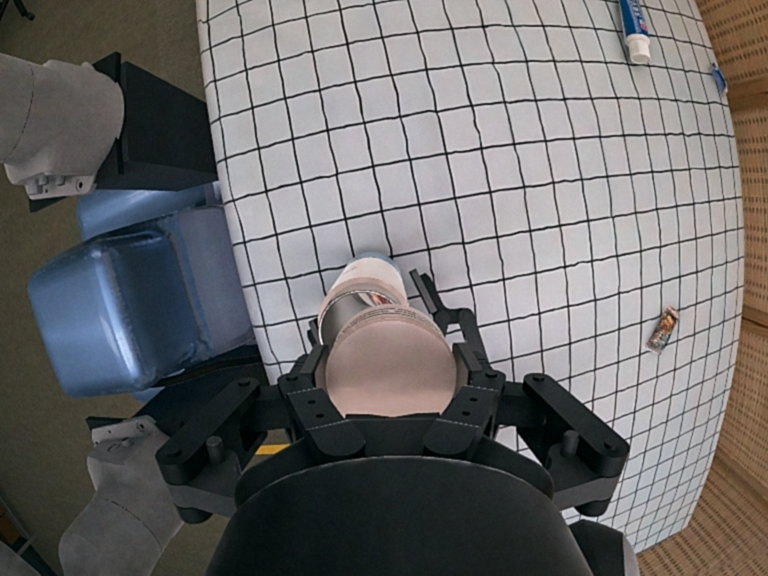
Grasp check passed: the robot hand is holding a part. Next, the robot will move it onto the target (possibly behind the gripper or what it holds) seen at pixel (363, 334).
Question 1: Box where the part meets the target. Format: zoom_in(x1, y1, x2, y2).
zoom_in(230, 250, 480, 500)
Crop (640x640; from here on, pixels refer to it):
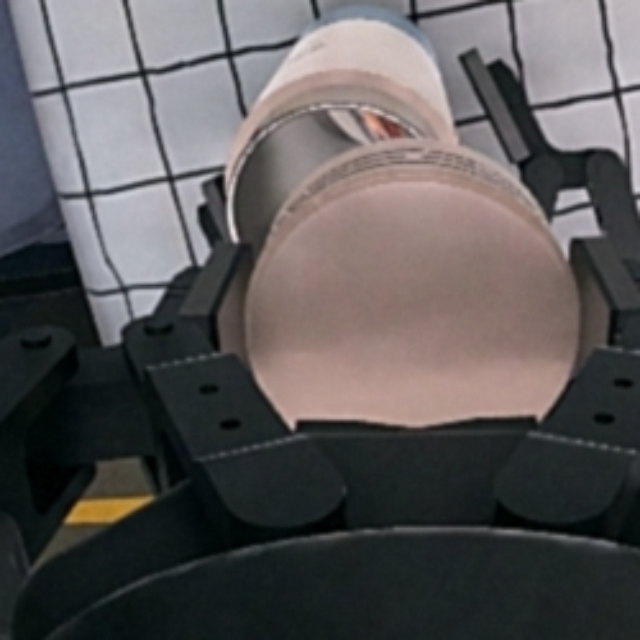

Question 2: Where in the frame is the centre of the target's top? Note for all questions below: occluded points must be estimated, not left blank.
(340, 215)

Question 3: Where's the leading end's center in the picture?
(410, 283)

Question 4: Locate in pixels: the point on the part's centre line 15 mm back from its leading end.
(411, 310)

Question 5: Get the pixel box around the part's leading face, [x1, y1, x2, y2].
[262, 138, 558, 413]

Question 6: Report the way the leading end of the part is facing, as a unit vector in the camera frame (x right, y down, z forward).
[0.00, -0.17, 0.99]

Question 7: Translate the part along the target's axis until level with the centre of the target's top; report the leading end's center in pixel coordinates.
(408, 239)

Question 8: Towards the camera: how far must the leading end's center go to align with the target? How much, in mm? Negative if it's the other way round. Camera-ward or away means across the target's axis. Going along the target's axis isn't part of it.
+5

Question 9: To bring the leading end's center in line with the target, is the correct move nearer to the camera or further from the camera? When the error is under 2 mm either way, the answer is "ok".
Nearer
